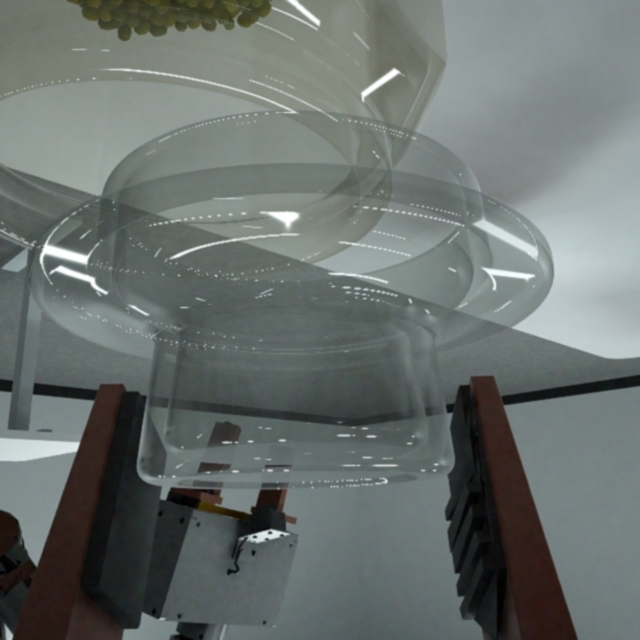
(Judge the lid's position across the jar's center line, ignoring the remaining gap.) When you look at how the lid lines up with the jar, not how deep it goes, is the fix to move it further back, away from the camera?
Yes
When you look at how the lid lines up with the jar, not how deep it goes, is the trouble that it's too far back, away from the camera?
No
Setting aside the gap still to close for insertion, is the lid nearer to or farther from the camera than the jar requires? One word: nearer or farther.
nearer
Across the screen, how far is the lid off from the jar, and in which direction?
26.6 mm to the right
